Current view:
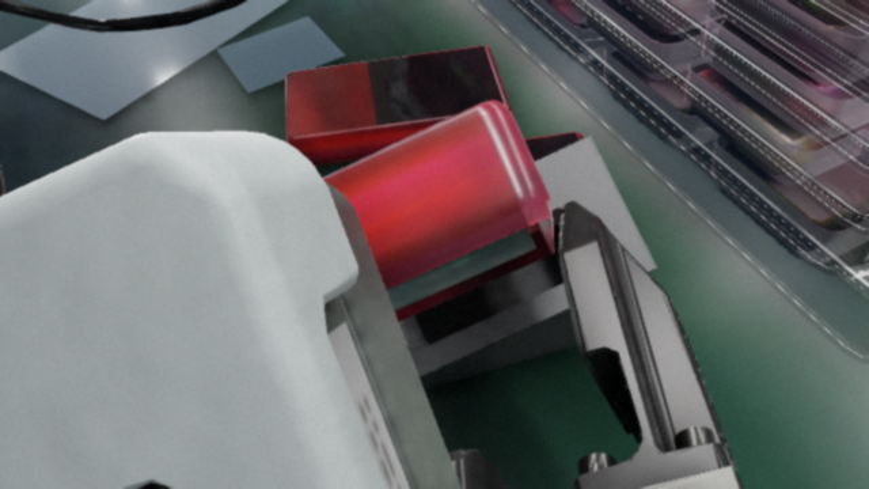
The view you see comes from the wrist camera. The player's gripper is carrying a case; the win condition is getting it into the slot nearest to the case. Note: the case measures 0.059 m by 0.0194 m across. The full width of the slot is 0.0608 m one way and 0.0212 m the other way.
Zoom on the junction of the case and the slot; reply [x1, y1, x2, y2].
[150, 49, 590, 489]
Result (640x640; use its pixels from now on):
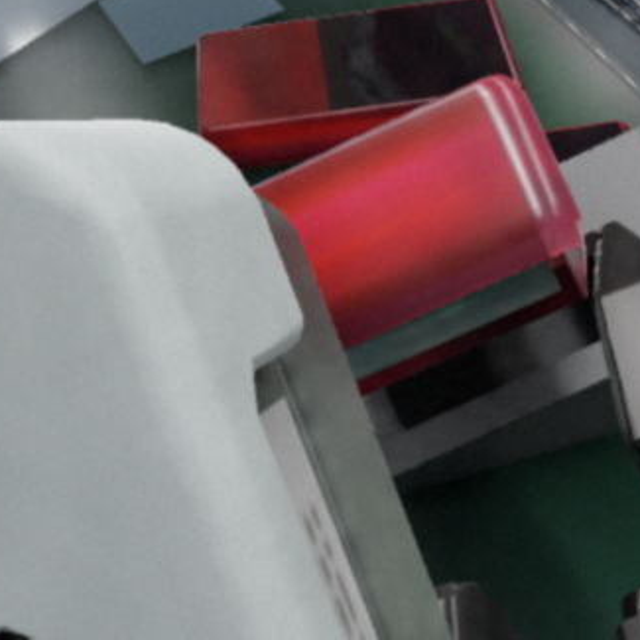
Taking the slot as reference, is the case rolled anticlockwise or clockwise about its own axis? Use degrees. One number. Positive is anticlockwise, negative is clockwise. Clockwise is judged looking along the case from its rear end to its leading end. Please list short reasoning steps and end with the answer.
Across its leading end, its midline runs from (422, 268) to (459, 354)
Matched to the slot, that would run from (421, 269) to (460, 353)
So it's rolled about 1° clockwise
=> -1
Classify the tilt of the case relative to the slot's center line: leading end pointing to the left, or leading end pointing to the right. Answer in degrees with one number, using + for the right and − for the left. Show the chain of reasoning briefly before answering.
Leading end at (440, 311)
50 mm back along its center line: (396, 300)
If it were straight, that would be at (408, 288)
The difference has a component of 11.9 px to the left
At about 6.2 px/mm, that's 11.9 / 6.2 = 1.9 mm
Its rear end leans asin(1.9 / 50) = 2° that way, so its leading end points to the right
=> 2
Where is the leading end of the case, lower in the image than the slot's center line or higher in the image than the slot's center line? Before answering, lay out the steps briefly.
Leading end at (440, 311), slot at (489, 335)
Gap along the axis ≈ 4.6 mm
Pushed straight in, it lands at (442, 312)
Its miss has a component of 22.9 px toward the top of the picture
Scale that way ≈ 4.77 px/mm
Offset = 22.9 / 4.77 = 4.8 mm
=> higher
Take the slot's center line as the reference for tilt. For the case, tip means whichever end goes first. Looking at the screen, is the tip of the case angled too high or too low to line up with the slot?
Too high
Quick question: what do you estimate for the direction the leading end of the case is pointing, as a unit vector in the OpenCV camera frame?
[0.17, 0.06, 0.98]
